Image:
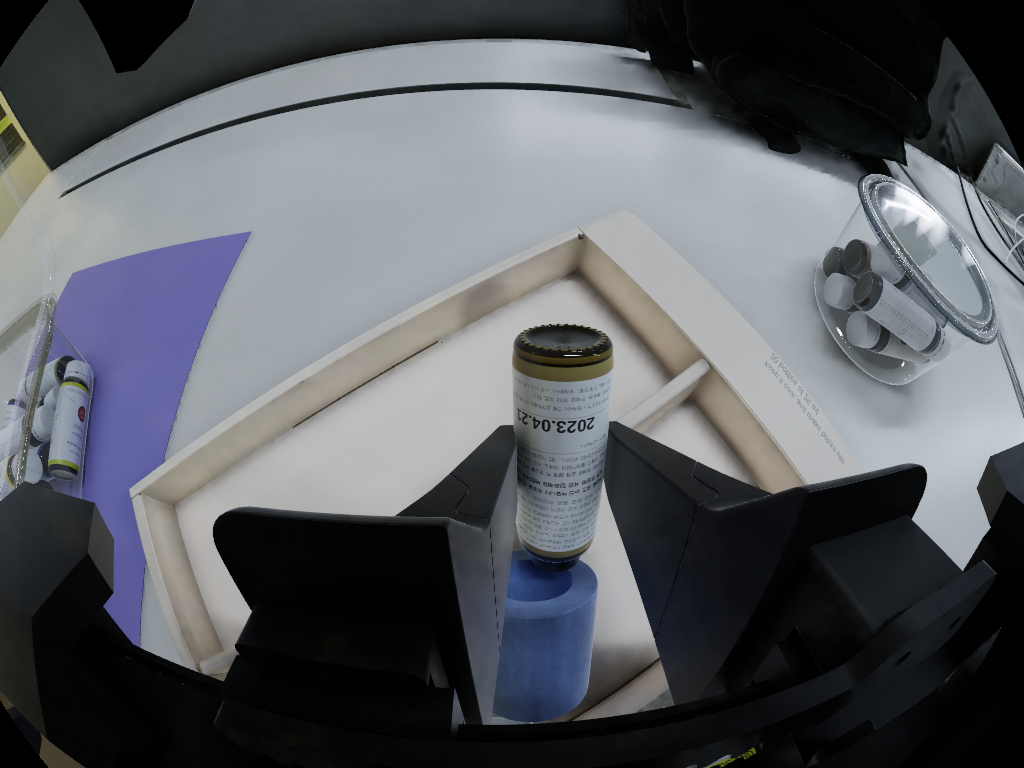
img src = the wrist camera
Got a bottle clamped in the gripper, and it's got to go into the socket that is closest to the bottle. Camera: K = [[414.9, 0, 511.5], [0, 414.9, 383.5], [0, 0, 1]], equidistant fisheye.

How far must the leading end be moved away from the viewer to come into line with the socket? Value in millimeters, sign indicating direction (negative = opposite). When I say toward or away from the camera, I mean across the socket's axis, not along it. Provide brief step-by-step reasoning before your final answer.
Leading end at (555, 552), socket at (531, 578)
Gap along the axis ≈ 3.3 mm
Pushed straight in, it lands at (554, 561)
Its miss has a component of 17.1 px away from the viewer
Scale that way ≈ 1.59 px/mm
Offset = 17.1 / 1.59 = 10.8 mm
Answer: -10.8

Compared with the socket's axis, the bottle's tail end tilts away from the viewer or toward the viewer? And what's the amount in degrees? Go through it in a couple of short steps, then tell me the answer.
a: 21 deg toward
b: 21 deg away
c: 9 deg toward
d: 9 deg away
If it were straight, the bottle would be seen about 63° from end-on
It's seen about 42° from end-on
Its tail end leans 63 - 42 = 21° toward the viewer, so its leading end points away from the viewer
Answer: a

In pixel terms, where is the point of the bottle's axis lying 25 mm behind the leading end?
(558, 492)

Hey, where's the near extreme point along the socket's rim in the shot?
(529, 601)

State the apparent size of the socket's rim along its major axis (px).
84

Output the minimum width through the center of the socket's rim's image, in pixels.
42

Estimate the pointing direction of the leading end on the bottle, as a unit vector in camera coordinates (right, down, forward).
[0.03, 0.91, 0.41]

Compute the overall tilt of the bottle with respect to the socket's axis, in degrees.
20

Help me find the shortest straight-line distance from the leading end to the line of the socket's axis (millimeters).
12.9
